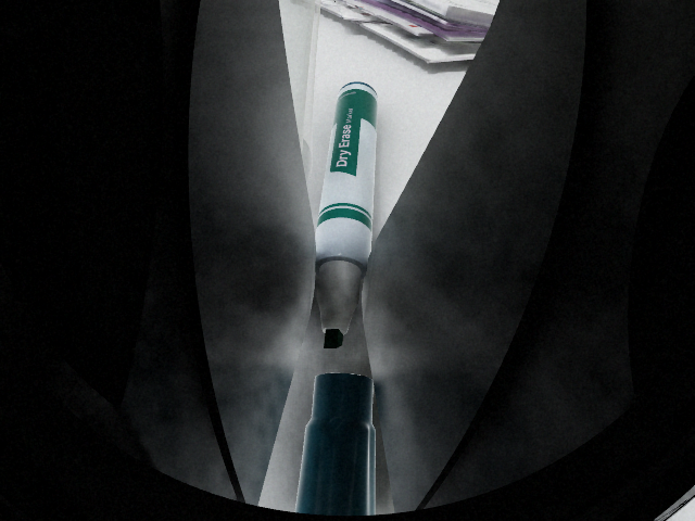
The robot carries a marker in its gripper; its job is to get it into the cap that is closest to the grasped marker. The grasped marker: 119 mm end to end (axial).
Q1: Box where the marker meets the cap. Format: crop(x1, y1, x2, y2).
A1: crop(260, 260, 430, 430)
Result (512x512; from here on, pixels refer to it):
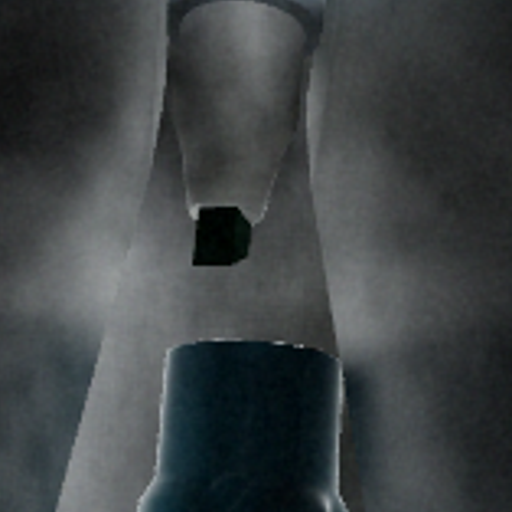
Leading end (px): [217, 271]
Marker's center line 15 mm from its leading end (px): [232, 108]
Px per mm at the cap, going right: 12.6
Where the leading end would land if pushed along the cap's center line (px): [210, 356]
